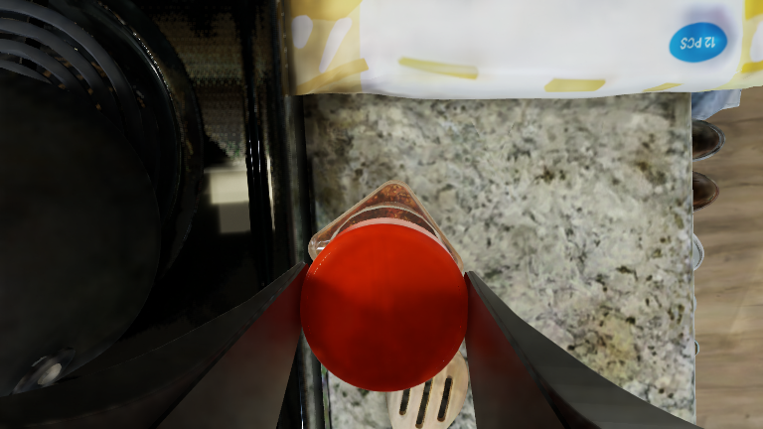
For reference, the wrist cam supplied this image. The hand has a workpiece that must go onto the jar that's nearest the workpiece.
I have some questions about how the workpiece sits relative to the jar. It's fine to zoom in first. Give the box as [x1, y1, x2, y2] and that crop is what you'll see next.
[220, 130, 490, 400]
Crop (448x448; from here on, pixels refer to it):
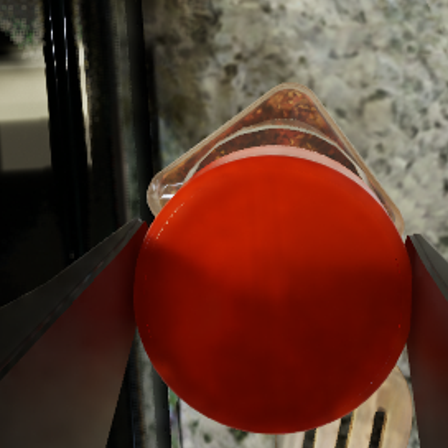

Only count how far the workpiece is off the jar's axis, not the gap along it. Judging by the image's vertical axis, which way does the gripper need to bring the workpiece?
Up

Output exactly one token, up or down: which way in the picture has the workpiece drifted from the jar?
down

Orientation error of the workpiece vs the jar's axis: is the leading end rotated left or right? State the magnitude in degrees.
0°

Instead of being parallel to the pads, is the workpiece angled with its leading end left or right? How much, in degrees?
1° left

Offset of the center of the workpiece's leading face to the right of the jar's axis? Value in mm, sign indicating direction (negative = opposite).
-0.4

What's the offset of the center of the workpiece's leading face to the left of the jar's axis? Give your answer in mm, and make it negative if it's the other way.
+0.4
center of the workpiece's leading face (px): (274, 270)
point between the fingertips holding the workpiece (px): (270, 237)
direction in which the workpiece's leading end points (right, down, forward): [0.03, -0.05, 1.00]
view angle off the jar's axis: 12°
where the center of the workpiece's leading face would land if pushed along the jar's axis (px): (274, 266)
